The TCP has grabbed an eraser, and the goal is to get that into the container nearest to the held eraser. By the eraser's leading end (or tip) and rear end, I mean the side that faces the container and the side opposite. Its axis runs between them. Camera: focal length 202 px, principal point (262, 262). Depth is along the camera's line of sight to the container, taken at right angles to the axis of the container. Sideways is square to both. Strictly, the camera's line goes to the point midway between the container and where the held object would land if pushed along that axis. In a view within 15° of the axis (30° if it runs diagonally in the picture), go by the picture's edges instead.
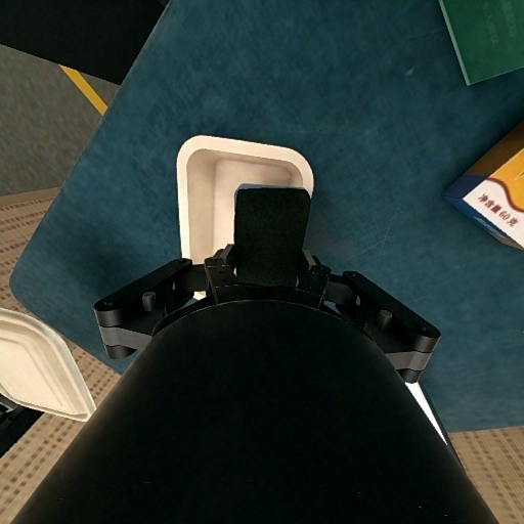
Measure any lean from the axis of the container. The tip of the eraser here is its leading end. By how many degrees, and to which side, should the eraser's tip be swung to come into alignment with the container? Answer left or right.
8 degrees, right

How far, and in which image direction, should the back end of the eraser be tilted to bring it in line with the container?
8° to the left

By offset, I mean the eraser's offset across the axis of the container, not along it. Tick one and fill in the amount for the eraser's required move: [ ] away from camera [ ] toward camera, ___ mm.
Away from camera, 17.6 mm

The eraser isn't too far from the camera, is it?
No, it isn't.

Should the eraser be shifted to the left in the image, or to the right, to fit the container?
It should be shifted to the left.

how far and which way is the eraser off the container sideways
27.4 mm right

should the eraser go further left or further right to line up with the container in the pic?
further left

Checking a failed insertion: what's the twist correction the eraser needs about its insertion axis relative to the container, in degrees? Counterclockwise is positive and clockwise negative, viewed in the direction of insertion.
-4°

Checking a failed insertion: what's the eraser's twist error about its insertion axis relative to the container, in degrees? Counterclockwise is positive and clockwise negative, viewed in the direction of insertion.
4°

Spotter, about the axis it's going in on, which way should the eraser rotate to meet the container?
Clockwise

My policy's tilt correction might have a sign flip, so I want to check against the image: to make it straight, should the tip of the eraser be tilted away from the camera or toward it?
The tip should be tilted away from the camera.

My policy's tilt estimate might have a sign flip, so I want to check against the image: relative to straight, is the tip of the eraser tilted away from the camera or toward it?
The tip is tilted toward the camera.

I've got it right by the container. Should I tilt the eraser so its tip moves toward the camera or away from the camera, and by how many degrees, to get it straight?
Tip away from the camera, 2°
